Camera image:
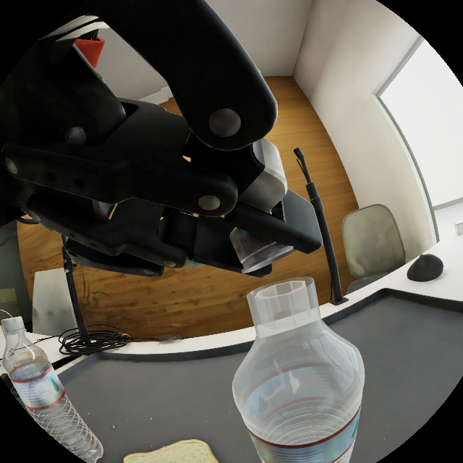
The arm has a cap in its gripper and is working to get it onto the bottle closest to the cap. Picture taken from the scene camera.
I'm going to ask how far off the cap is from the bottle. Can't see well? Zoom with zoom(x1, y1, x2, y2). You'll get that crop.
zoom(210, 230, 310, 330)
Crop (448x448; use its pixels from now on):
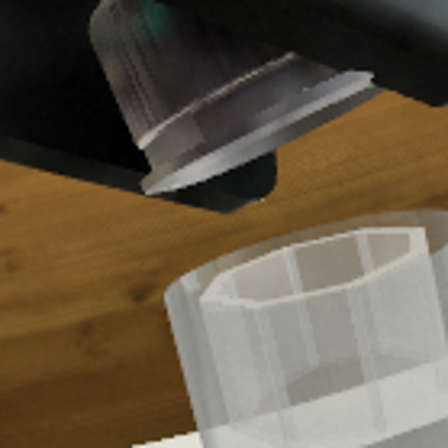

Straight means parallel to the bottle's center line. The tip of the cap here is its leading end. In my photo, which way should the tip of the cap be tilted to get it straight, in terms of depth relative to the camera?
Away from the camera

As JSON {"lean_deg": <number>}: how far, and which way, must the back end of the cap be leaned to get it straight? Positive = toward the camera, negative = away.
{"lean_deg": 8}

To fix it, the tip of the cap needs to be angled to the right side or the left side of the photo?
It needs to be angled to the left side.

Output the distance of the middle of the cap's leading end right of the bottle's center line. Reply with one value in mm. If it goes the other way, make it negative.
0.5
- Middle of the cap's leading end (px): (290, 134)
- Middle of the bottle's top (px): (315, 263)
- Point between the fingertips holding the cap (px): (345, 60)
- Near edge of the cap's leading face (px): (283, 124)

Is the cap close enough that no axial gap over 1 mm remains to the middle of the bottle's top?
No
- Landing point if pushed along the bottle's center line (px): (320, 262)
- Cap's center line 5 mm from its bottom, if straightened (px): (276, 78)
